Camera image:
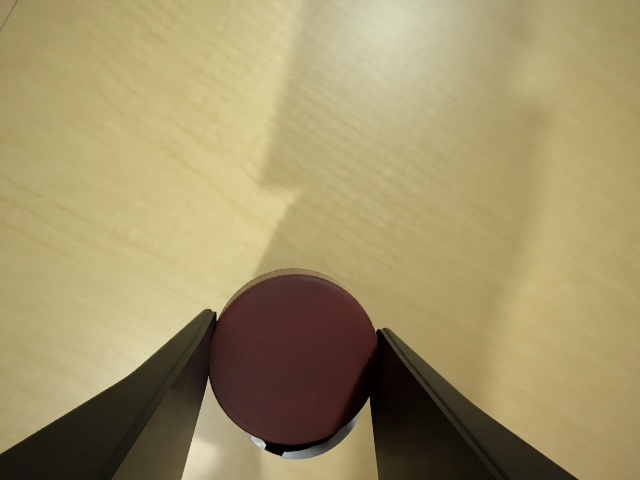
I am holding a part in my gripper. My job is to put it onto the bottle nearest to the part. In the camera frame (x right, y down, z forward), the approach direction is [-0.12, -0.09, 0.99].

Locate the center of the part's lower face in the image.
(293,347)

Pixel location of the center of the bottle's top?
(300,398)

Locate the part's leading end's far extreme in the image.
(305,423)

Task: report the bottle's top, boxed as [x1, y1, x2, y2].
[234, 335, 363, 460]

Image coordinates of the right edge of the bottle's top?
(363,386)

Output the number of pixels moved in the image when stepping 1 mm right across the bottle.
3.6

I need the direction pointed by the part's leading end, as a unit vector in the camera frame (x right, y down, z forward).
[-0.11, -0.03, 0.99]

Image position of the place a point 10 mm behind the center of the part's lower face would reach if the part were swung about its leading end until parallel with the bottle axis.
(295,361)

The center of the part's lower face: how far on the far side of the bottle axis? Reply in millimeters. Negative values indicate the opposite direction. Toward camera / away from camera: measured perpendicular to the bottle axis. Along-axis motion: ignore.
-18.0

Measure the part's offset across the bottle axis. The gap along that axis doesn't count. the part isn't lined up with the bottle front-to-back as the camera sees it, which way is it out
forward, toward the camera

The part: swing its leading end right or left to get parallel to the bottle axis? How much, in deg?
0 deg

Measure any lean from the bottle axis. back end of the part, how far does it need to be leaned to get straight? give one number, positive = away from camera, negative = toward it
+3°

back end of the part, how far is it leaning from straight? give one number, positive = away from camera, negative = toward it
-3°
